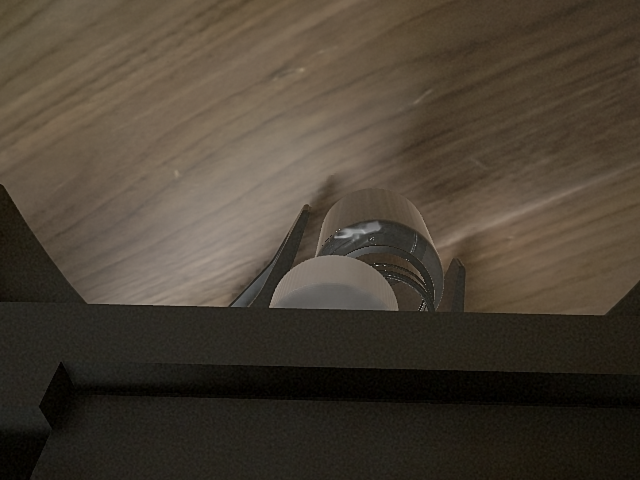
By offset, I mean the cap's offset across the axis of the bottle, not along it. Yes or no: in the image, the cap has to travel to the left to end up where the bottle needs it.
No

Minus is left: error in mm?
-13.7 mm

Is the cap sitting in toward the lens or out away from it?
in
